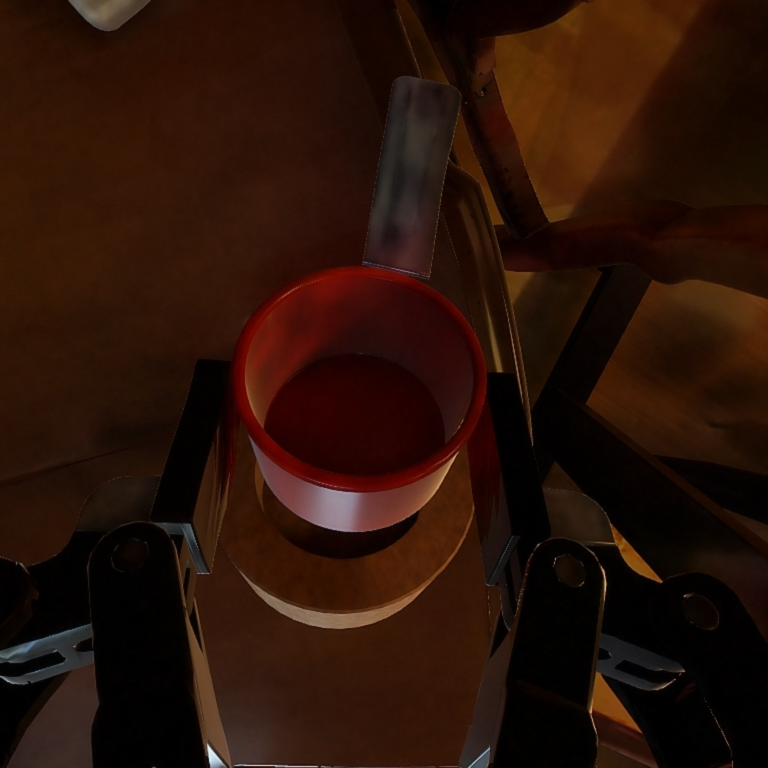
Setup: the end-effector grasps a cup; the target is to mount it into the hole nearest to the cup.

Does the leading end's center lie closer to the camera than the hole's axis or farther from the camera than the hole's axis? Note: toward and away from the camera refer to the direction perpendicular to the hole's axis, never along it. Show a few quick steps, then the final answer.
Leading end at (354, 435), hole at (344, 468)
Gap along the axis ≈ 23.4 mm
Pushed straight in, it lands at (351, 466)
Its miss has a component of 3.0 px farther from the camera
Scale that way ≈ 3.29 px/mm
Offset = 3.0 / 3.29 = 0.9 mm
Answer: farther
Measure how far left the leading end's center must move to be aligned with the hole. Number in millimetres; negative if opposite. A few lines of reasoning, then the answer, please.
Leading end at (354, 435), hole at (344, 468)
Gap along the axis ≈ 23.4 mm
Pushed straight in, it lands at (351, 466)
Its miss has a component of 7.1 px right
Scale that way ≈ 3.45 px/mm
Offset = 7.1 / 3.45 = 2.1 mm
Answer: 2.1
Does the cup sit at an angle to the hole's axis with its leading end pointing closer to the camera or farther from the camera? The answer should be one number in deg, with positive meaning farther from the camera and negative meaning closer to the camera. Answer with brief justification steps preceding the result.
Leading end at (354, 435)
30 mm back along its center line: (359, 378)
If it were straight, that would be at (360, 380)
The difference has a component of 2.0 px farther from the camera
At about 4.22 px/mm, that's 2.0 / 4.22 = 0.5 mm
Its back end leans asin(0.5 / 30) = 1° that way, so its leading end points closer to the camera
Answer: -1
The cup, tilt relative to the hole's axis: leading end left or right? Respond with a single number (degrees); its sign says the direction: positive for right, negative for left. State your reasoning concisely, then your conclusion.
Leading end at (354, 435)
30 mm back along its center line: (359, 378)
If it were straight, that would be at (360, 380)
The difference has a component of 0.9 px left
At about 4.79 px/mm, that's 0.9 / 4.79 = 0.2 mm
Its back end leans asin(0.2 / 30) = 0° that way
Answer: 0
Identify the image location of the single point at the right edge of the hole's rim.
(431, 475)
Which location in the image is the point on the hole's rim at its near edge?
(335, 558)
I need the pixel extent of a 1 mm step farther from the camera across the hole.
3.3
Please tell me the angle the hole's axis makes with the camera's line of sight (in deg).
19
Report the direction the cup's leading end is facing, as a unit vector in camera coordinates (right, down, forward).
[-0.08, 0.48, 0.88]
